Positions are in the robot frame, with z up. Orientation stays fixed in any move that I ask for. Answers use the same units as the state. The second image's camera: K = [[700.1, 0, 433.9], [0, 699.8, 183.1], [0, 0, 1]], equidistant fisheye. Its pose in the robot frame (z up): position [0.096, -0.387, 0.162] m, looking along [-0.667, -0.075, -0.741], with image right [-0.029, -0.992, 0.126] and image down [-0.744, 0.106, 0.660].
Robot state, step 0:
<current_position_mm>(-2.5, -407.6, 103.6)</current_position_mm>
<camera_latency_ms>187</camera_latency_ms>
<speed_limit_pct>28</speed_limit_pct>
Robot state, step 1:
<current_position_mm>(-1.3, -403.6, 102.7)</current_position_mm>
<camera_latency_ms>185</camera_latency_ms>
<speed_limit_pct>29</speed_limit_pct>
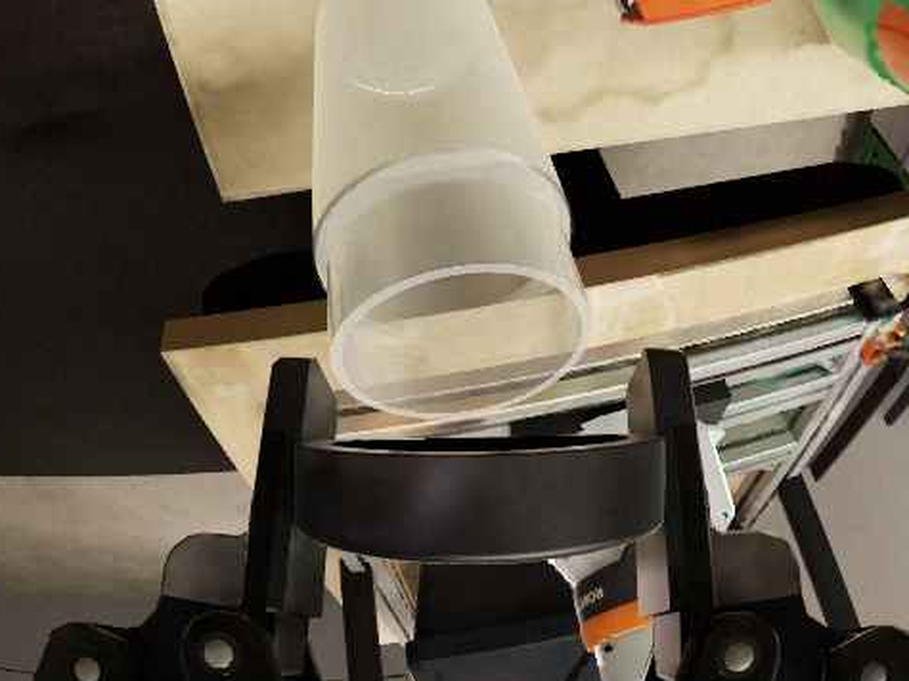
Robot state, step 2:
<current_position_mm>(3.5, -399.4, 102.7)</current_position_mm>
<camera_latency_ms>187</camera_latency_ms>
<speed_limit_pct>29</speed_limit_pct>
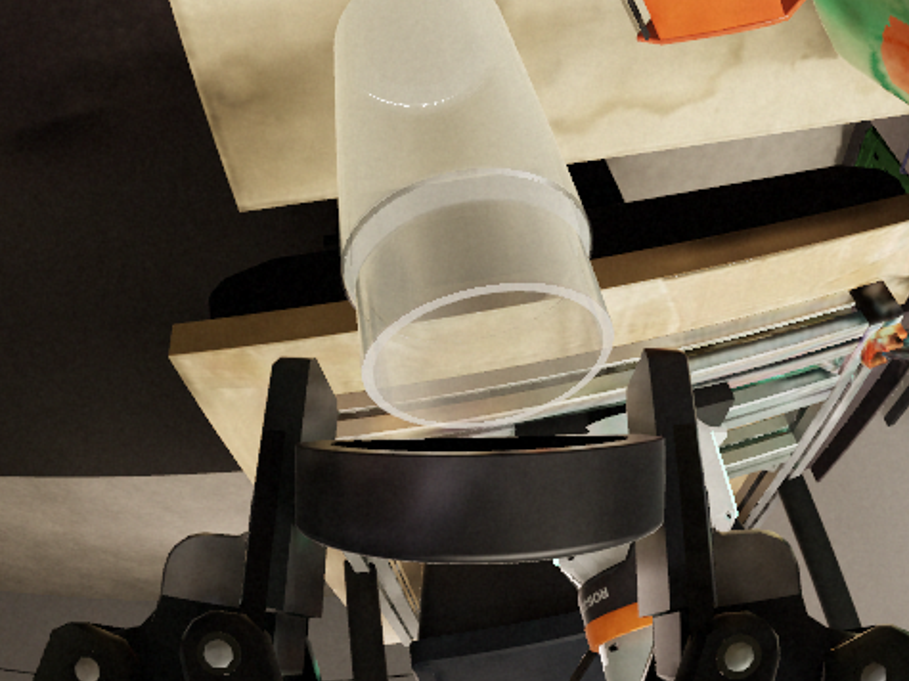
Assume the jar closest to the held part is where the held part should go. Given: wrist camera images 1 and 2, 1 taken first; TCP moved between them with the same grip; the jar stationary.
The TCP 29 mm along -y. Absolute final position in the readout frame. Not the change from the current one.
(3.5, -428.4, 102.7)

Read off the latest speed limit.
29%

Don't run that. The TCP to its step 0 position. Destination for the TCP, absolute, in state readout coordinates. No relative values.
(-2.5, -407.6, 103.6)
